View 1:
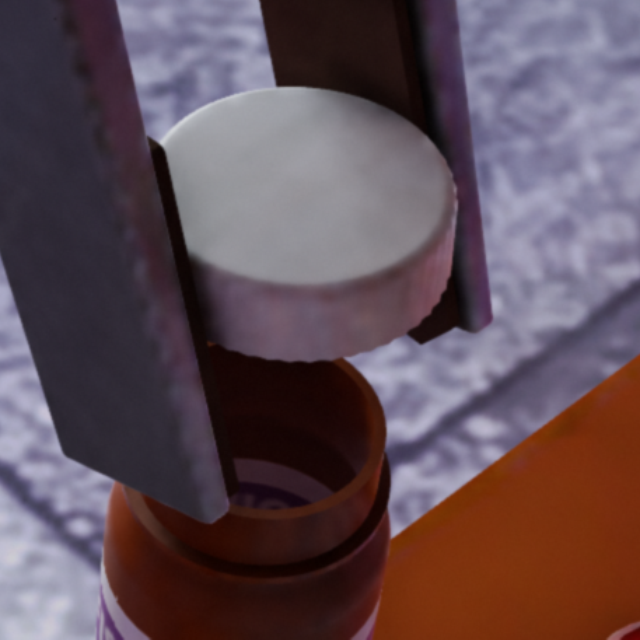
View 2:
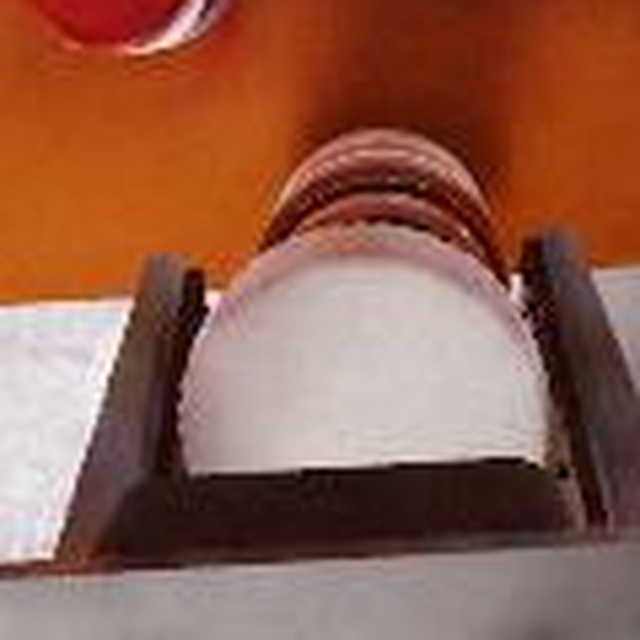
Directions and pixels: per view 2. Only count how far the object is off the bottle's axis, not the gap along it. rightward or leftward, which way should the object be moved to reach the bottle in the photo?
rightward
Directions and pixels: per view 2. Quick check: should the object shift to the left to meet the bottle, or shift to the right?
It should shift to the right.
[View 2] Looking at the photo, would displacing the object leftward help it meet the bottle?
No
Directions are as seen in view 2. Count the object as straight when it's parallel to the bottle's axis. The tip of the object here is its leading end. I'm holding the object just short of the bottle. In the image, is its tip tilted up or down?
Up
